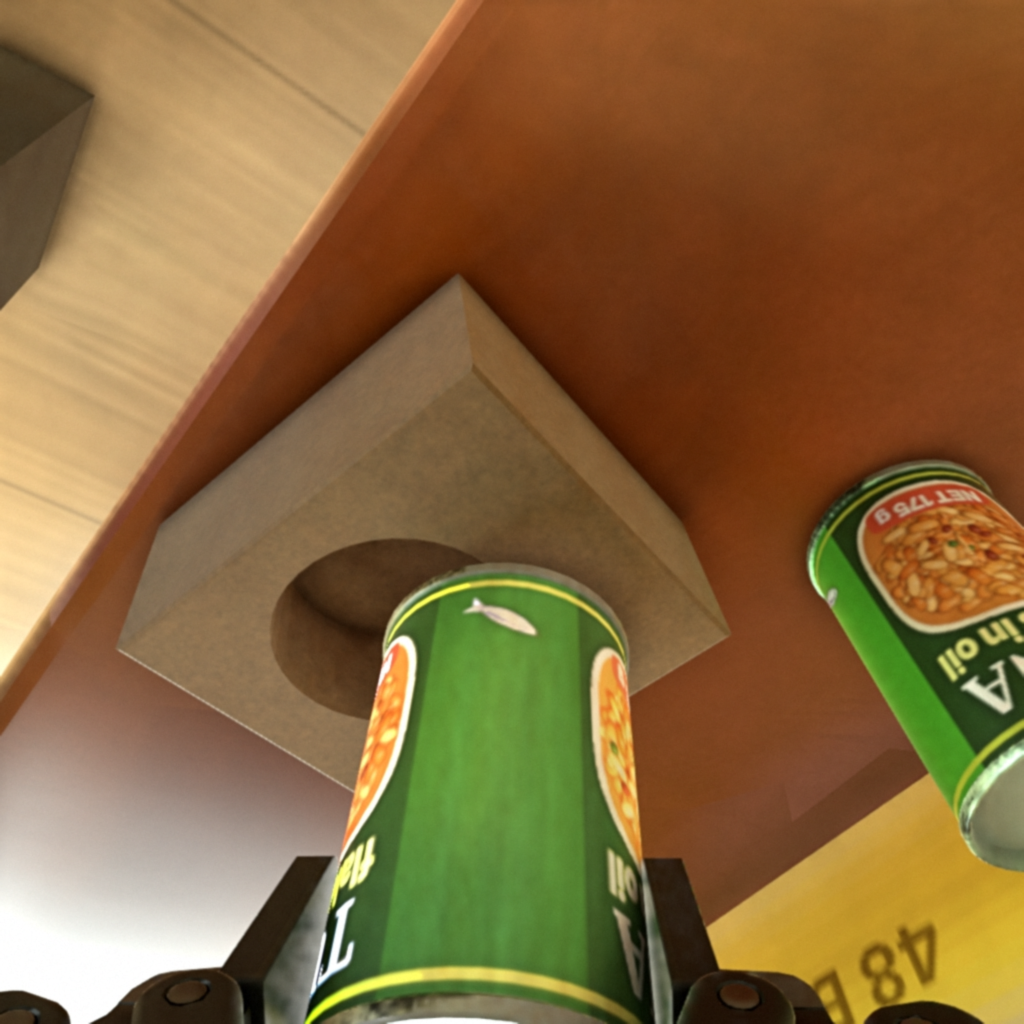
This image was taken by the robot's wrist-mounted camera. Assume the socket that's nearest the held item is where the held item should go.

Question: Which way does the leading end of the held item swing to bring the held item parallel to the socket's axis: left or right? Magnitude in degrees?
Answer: 9° left
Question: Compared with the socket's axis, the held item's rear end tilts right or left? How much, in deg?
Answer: 9° left
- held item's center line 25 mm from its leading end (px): (500, 746)
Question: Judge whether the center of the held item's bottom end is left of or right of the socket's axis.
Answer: right
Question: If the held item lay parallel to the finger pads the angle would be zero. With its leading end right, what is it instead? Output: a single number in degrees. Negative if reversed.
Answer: 0
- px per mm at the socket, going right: 4.6
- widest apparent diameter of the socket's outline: 251 px
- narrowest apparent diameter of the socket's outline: 183 px
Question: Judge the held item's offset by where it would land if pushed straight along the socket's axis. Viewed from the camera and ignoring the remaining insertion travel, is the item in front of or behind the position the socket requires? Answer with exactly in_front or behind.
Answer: behind
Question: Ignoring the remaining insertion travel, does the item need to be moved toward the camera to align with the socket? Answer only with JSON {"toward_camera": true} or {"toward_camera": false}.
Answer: {"toward_camera": true}
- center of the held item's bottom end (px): (506, 655)
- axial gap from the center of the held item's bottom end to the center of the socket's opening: 4.6 mm
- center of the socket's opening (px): (397, 637)
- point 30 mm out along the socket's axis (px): (398, 745)
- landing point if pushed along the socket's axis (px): (503, 640)
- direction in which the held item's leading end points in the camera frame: [0.04, -0.59, 0.81]
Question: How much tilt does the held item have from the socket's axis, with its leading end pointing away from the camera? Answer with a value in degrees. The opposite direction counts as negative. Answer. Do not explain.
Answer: 0
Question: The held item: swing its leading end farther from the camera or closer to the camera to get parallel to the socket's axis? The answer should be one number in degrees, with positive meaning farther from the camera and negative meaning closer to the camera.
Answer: 0
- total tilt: 9°
